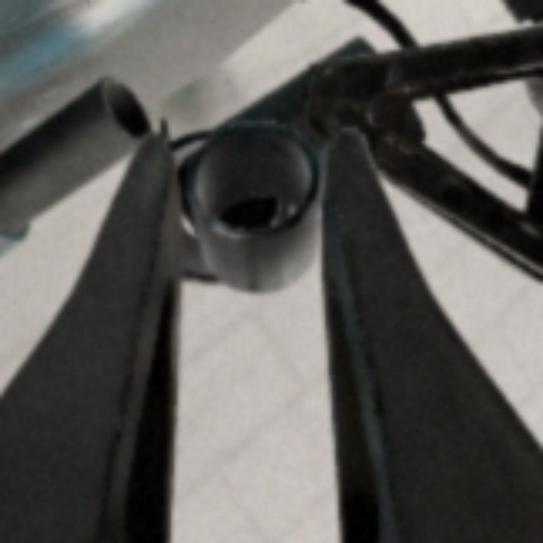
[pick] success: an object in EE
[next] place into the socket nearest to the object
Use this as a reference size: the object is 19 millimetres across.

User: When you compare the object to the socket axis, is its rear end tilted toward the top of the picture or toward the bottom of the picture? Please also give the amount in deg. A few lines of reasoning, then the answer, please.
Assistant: Leading end at (260, 241)
20 mm back along its center line: (254, 189)
If it were straight, that would be at (259, 254)
The difference has a component of 64.4 px toward the top of the picture
At about 6.88 px/mm, that's 64.4 / 6.88 = 9.4 mm
Its rear end leans asin(9.4 / 20) = 28° that way, so its leading end points toward the bottom of the picture
Answer: 28° up
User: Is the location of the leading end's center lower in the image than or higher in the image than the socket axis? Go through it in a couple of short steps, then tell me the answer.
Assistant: Leading end at (260, 241), socket at (211, 208)
Gap along the axis ≈ 12.7 mm
Pushed straight in, it lands at (260, 235)
Its miss has a component of 26.4 px toward the bottom of the picture
Scale that way ≈ 5.62 px/mm
Offset = 26.4 / 5.62 = 4.7 mm
Answer: Lower
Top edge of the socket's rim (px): (211, 139)
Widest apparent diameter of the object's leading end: 116 px
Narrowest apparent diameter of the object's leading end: 106 px
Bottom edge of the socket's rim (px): (211, 276)
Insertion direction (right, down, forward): [0.06, 0.10, 0.99]
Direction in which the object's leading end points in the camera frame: [0.09, 0.55, 0.83]
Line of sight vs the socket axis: 5°
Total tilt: 28°
